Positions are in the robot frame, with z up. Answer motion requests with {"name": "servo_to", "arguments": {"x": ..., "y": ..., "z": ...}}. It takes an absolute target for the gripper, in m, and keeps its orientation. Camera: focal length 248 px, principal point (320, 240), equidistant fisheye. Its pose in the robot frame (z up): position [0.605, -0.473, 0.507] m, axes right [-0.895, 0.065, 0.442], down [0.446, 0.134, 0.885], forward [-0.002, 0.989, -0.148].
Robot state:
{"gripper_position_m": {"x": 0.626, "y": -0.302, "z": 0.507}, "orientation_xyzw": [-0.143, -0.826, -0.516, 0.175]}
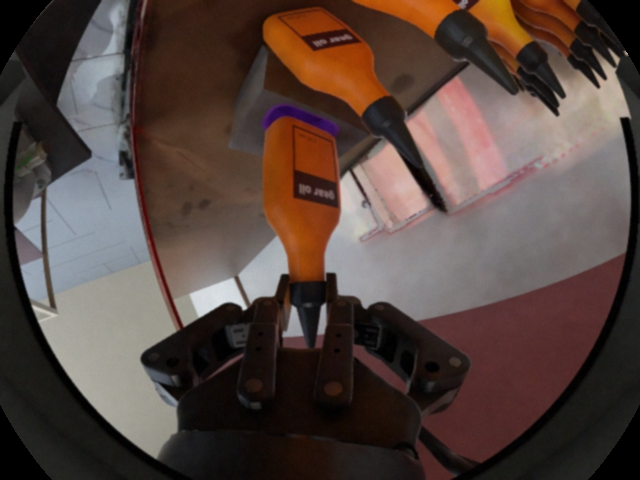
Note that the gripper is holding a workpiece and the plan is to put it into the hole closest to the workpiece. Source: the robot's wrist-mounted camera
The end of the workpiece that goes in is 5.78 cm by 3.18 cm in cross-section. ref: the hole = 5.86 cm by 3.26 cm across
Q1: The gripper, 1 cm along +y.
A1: {"name": "servo_to", "arguments": {"x": 0.626, "y": -0.292, "z": 0.507}}
